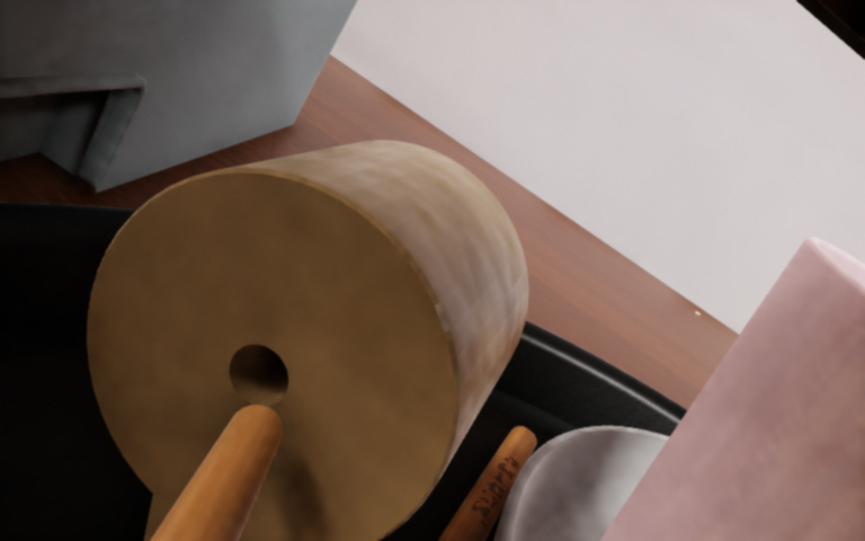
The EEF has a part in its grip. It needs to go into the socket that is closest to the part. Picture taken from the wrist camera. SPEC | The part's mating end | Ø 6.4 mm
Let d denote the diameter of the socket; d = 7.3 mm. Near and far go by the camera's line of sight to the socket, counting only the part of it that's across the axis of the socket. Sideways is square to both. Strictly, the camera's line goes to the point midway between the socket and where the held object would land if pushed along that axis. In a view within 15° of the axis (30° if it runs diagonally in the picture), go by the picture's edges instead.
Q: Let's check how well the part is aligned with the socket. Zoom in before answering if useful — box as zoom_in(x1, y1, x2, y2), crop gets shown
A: zoom_in(50, 201, 390, 541)
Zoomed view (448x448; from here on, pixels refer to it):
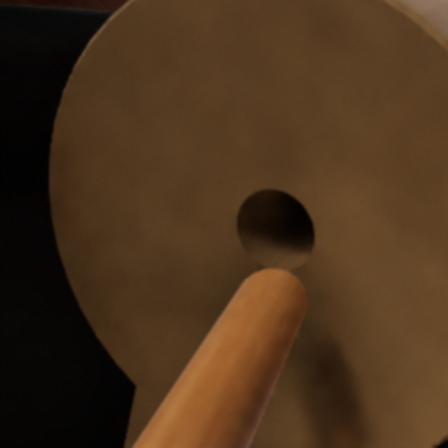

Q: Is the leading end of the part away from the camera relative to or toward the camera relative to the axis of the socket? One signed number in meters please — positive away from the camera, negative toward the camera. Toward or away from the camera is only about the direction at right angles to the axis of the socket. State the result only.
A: 0.0000

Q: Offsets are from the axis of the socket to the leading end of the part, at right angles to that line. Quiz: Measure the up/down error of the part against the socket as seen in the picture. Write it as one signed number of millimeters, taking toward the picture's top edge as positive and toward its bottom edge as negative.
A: -4.3 mm

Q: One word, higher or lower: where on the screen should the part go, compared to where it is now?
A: higher

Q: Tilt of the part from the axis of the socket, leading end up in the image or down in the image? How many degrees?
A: up, 9.5°

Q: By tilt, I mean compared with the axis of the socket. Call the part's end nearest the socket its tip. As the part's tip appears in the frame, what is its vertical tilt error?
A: Tip tilted up

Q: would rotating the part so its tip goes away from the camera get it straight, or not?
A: no

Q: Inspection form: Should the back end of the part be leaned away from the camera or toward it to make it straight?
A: The back end should be leaned 12.3° away from the camera.
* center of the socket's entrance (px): [275, 230]
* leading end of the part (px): [275, 295]
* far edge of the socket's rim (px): [246, 252]
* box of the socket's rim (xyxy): [236, 189, 314, 270]
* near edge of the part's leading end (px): [301, 274]
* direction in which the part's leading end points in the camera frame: [0.01, -0.22, 0.97]
